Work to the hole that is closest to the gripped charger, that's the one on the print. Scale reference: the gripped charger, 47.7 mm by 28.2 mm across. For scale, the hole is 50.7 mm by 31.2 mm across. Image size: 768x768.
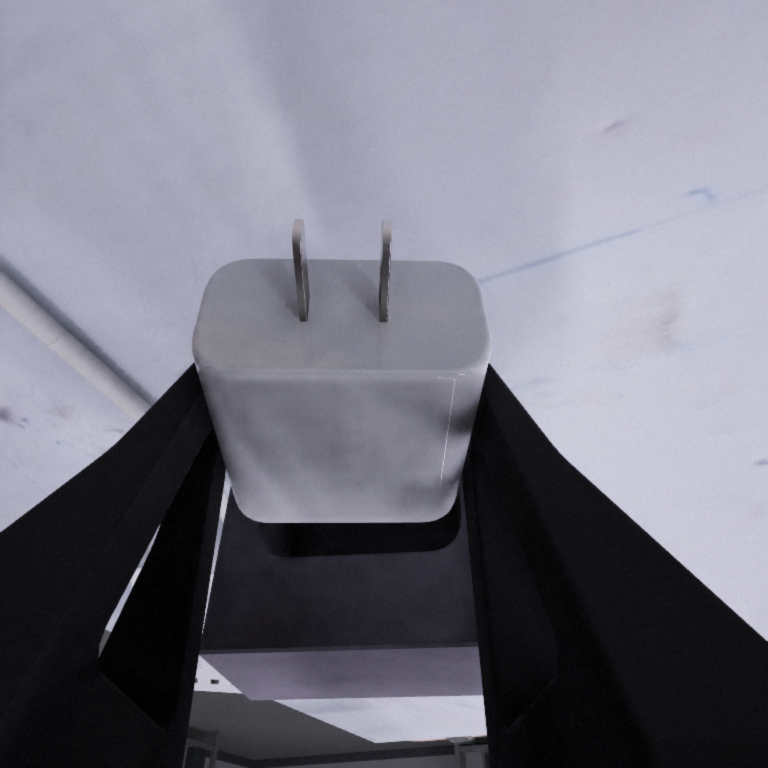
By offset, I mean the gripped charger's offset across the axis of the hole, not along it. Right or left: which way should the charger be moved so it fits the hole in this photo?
right
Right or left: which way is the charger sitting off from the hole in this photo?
left
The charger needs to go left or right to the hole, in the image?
Right
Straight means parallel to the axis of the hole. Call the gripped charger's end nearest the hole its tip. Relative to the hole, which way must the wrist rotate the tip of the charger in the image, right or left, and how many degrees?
Right, 8 degrees
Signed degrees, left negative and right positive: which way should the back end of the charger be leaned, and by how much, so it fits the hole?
-8°
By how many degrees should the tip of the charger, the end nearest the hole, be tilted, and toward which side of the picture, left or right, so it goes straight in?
8° to the right
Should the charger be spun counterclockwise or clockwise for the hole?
Clockwise
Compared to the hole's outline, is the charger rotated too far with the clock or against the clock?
against
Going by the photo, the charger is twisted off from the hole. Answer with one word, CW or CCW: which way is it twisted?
CCW
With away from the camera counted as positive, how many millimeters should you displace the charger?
4.8 mm
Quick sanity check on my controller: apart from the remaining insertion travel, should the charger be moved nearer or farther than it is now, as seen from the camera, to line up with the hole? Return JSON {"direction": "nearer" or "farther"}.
{"direction": "farther"}
